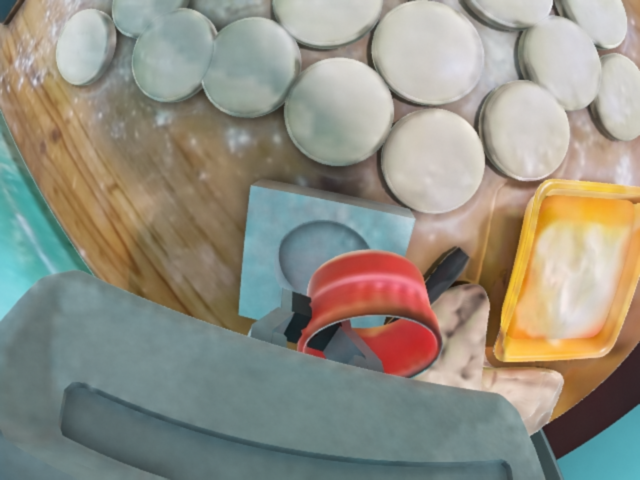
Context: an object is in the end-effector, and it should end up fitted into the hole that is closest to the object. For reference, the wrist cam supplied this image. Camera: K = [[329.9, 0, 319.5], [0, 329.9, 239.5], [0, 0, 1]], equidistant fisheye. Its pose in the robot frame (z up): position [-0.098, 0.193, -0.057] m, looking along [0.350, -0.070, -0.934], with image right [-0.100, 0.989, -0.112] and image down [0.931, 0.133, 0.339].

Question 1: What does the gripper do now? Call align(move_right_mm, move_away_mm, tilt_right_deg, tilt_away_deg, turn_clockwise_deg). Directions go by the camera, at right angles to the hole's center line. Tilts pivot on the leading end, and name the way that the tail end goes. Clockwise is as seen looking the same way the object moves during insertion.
align(-27.8, 7.2, -5, -18, 0)

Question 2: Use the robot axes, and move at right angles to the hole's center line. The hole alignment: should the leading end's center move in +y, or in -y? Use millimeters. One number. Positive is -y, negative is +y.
27.5

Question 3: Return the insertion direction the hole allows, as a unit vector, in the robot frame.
[0.00, 0.00, -1.00]

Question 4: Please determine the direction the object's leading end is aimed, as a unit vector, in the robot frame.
[-0.31, -0.09, -0.95]

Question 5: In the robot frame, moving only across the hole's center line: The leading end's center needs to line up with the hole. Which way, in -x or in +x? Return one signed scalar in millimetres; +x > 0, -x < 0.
8.1

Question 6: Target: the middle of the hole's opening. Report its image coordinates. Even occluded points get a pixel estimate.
[323, 269]

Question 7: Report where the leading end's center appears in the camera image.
[366, 294]

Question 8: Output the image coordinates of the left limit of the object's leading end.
[307, 291]

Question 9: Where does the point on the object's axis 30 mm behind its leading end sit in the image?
[369, 339]

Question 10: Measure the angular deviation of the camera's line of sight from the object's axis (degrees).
48°

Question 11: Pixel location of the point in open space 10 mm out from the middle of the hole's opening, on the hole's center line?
[321, 275]

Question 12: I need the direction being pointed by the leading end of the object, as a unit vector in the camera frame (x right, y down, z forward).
[0.04, -0.62, 0.78]

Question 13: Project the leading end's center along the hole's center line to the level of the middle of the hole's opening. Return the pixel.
[365, 263]
